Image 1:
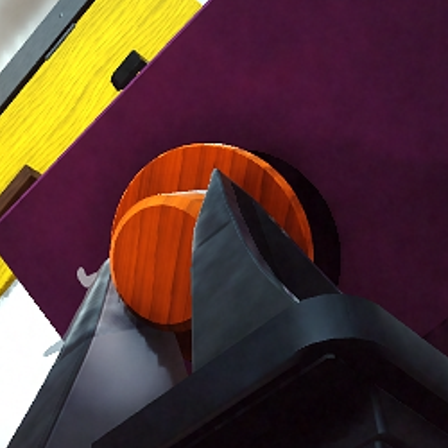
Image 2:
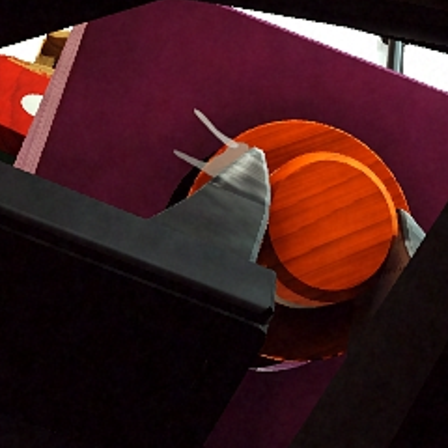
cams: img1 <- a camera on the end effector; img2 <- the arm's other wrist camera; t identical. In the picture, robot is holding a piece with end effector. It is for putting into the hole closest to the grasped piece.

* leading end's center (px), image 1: (211, 253)
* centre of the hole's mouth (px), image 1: (237, 255)
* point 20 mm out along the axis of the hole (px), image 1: (191, 268)
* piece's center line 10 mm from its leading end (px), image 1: (182, 260)
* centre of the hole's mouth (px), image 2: (271, 252)
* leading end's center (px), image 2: (297, 239)
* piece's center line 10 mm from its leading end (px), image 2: (318, 230)
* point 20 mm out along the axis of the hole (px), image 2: (316, 244)
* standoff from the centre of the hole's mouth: 10.1 mm
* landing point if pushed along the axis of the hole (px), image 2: (275, 244)
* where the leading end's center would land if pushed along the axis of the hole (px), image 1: (233, 247)
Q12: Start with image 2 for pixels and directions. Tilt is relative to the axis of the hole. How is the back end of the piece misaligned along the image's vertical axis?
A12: Tilted up
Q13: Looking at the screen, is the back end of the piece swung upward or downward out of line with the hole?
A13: upward
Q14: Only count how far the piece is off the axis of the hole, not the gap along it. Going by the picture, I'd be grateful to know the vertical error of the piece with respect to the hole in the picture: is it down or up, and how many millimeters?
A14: Up, 1.1 mm
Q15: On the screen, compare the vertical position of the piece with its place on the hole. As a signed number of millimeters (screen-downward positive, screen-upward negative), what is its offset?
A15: -1.1 mm
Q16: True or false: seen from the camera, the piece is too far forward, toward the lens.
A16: False
